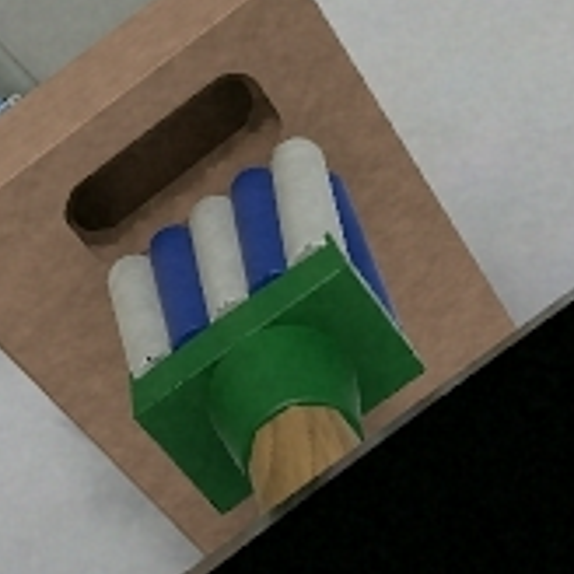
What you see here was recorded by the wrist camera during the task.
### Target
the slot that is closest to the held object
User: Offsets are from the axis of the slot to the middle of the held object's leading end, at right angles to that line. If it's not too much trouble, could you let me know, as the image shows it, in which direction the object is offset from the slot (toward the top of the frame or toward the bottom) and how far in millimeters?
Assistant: Toward the bottom of the frame, 2 mm
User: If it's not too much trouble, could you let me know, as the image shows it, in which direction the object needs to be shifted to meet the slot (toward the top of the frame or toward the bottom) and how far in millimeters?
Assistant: Toward the top of the frame, 2 mm
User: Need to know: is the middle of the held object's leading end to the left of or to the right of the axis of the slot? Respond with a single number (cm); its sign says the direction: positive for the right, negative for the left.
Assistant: 0.1
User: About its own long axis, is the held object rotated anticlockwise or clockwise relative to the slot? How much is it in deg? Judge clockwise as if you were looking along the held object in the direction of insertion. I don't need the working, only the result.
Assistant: anticlockwise, 1 deg
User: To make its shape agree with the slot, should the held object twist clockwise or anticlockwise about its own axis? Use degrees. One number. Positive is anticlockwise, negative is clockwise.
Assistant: -1
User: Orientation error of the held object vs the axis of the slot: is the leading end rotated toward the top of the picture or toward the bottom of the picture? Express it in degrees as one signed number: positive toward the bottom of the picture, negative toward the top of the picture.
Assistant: 2
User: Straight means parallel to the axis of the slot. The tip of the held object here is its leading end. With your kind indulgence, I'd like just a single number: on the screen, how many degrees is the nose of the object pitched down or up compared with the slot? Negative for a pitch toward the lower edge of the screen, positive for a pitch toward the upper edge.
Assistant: -2°
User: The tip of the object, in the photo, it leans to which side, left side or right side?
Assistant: right
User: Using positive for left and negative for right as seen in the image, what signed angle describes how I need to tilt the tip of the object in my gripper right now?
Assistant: 12°
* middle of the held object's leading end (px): (227, 234)
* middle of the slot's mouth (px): (176, 168)
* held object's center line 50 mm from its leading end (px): (278, 380)
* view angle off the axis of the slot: 26 deg
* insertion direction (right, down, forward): [-0.40, -0.34, 0.85]
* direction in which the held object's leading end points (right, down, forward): [-0.20, -0.32, 0.93]
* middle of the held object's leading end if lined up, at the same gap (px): (222, 221)
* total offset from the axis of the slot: 0.3 cm
